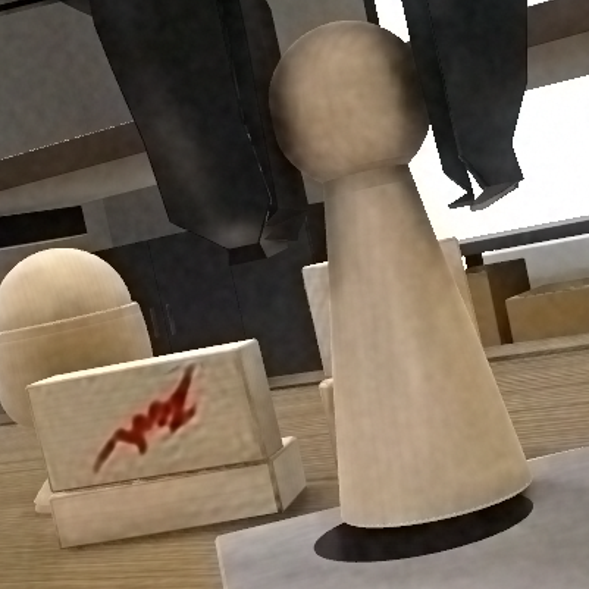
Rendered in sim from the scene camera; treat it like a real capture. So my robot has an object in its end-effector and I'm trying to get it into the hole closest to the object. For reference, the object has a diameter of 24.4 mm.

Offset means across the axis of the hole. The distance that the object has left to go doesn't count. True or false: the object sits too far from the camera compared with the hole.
True
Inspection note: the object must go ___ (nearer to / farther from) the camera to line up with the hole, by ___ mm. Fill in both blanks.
Nearer to, 8.5 mm
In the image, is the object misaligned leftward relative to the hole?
No
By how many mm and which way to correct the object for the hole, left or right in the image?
2.3 mm left
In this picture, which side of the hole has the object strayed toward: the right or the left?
It has strayed toward the right.
